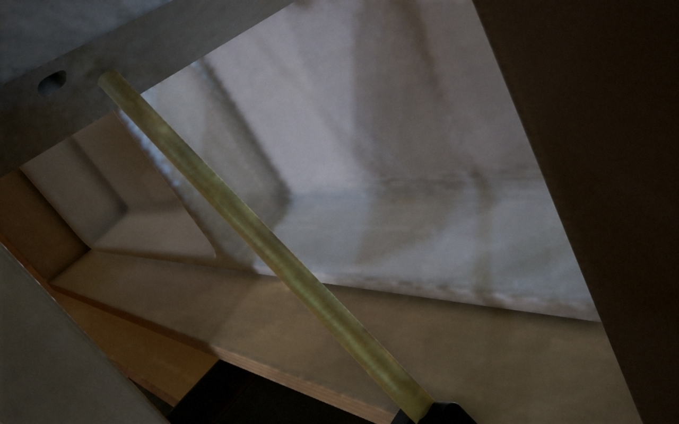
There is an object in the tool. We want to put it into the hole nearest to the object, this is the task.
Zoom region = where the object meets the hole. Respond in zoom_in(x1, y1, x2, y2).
zoom_in(0, 0, 200, 200)
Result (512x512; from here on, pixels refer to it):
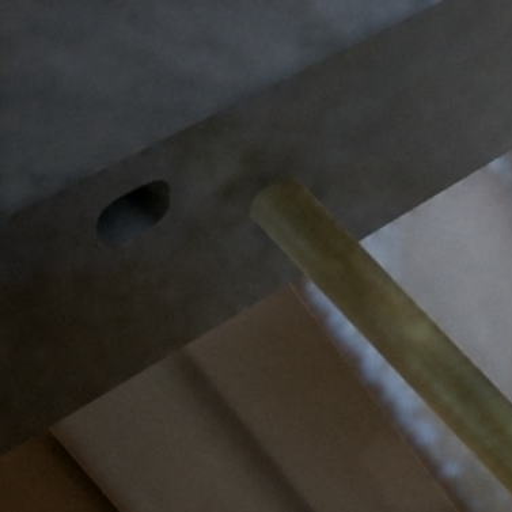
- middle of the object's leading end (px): (272, 195)
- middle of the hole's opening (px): (134, 213)
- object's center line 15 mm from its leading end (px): (414, 345)
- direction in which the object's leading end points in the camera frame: [-0.67, -0.73, -0.12]
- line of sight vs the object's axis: 71°
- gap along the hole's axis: 1.7 mm
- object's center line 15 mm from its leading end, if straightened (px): (414, 340)
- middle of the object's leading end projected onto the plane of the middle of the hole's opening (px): (256, 179)
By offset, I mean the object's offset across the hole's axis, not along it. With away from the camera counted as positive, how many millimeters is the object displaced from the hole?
7.7 mm
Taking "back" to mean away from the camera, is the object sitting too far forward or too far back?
too far back
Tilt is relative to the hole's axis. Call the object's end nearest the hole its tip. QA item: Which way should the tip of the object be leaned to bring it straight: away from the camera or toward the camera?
The tip should be leaned 5° away from the camera.
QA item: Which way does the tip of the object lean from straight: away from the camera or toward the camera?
The tip leans 5° toward the camera.
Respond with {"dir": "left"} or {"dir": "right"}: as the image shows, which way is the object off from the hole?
{"dir": "right"}
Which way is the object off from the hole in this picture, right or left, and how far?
Right, 7.9 mm
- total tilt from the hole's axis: 5°
